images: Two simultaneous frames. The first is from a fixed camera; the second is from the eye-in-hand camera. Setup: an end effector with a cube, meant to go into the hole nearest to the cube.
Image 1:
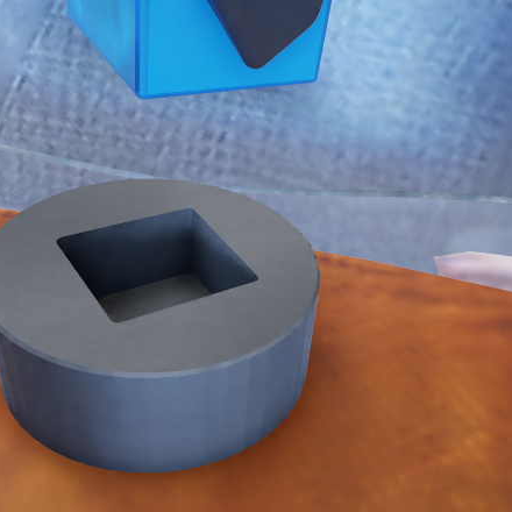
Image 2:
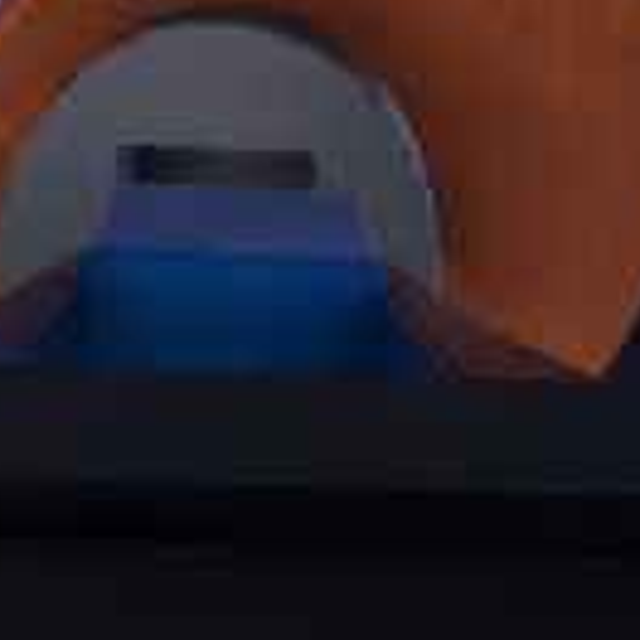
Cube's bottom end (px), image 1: x=192, y=49
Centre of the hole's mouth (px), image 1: x=156, y=259
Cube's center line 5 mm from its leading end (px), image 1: x=193, y=17
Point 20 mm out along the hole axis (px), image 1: x=152, y=167
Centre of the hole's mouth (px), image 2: x=212, y=263
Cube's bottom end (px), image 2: x=230, y=331
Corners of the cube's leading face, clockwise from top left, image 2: x=114, y=179, x=359, y=192, x=354, y=491, x=94, y=476
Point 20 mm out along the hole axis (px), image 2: x=196, y=308
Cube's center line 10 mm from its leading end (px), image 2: x=229, y=361
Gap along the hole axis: 42 mm
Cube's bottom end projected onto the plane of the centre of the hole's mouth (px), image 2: x=256, y=230
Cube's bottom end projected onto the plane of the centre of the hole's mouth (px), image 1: x=192, y=270
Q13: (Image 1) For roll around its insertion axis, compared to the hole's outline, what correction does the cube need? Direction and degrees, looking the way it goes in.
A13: Counterclockwise 2°
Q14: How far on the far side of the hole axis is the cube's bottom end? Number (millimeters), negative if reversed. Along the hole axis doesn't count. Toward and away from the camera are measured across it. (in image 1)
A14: -4
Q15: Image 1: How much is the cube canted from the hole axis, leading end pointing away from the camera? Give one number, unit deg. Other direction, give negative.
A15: 4
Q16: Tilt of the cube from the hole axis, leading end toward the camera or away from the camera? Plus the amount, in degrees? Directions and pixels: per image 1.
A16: 4° away
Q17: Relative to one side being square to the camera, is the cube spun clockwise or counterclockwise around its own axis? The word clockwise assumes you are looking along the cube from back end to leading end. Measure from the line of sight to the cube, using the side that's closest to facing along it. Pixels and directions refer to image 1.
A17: Counterclockwise
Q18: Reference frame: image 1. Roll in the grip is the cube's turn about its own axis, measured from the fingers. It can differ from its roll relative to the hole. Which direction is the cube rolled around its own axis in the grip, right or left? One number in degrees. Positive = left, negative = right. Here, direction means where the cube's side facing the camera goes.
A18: 1
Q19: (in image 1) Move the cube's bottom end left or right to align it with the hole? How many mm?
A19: 7 mm left
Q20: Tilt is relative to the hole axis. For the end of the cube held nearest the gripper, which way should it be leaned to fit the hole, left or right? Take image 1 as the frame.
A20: left
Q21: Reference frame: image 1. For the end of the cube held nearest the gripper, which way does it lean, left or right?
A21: right
